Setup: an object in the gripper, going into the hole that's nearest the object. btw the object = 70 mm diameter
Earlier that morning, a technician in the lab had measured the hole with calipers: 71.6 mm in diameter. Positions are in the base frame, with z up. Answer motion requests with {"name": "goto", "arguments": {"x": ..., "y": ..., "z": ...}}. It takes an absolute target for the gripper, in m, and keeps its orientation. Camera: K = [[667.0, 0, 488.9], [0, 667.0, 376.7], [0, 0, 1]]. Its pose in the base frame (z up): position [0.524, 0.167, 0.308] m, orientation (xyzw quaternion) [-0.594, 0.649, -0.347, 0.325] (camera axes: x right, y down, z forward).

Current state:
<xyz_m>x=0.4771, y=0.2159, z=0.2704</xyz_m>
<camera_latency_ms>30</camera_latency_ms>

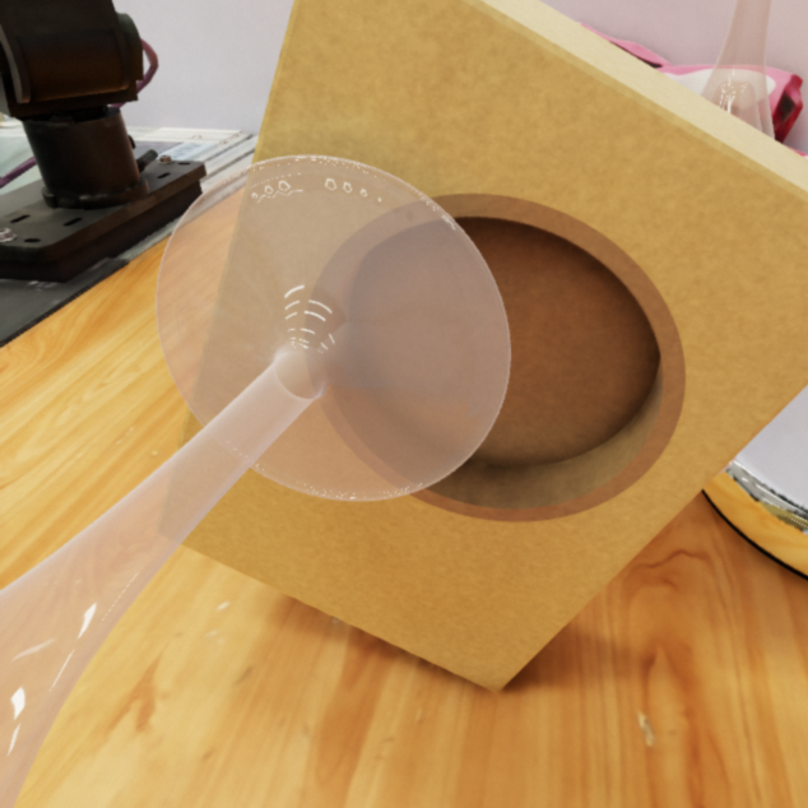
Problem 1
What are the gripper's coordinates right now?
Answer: x=0.4771, y=0.2159, z=0.2704

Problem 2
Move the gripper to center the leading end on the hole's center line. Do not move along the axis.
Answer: {"name": "goto", "arguments": {"x": 0.4694, "y": 0.1885, "z": 0.2582}}

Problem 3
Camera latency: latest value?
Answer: 30 ms
